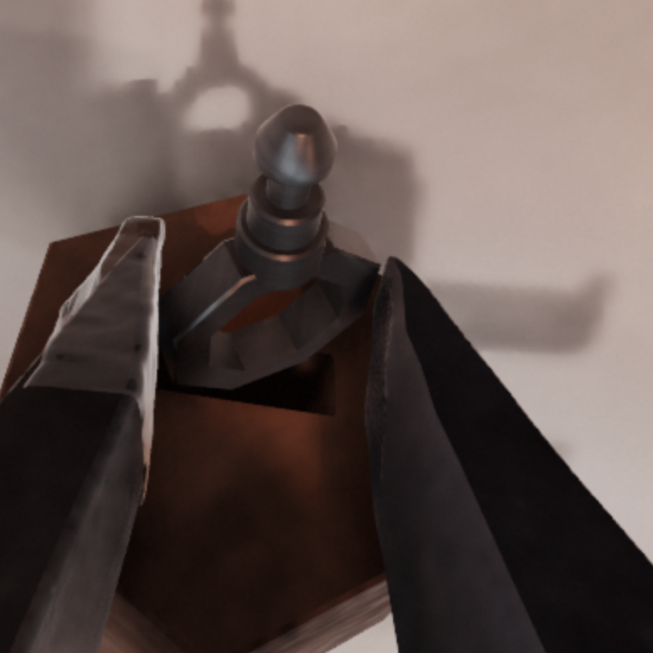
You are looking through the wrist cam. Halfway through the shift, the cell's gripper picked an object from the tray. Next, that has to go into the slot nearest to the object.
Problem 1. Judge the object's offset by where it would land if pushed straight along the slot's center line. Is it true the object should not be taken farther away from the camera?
No

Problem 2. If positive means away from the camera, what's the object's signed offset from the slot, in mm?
-2 mm

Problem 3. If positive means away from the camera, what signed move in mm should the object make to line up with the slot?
+2 mm

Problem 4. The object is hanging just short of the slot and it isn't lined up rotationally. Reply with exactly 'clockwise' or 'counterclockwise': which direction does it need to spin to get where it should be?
clockwise

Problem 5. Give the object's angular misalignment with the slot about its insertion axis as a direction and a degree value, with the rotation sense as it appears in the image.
anticlockwise 28 deg

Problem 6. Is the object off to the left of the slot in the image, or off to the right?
It's off to the right.

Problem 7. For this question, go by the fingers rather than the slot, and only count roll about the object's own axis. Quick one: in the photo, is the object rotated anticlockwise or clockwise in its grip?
It's rotated anticlockwise in its grip.

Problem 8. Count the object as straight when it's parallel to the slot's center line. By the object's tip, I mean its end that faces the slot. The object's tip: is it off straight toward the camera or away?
Away, by 7°.

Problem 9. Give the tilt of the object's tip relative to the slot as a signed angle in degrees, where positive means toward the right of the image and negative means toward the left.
+4°

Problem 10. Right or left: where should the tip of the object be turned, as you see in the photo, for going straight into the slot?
left

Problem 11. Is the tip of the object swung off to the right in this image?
Yes.
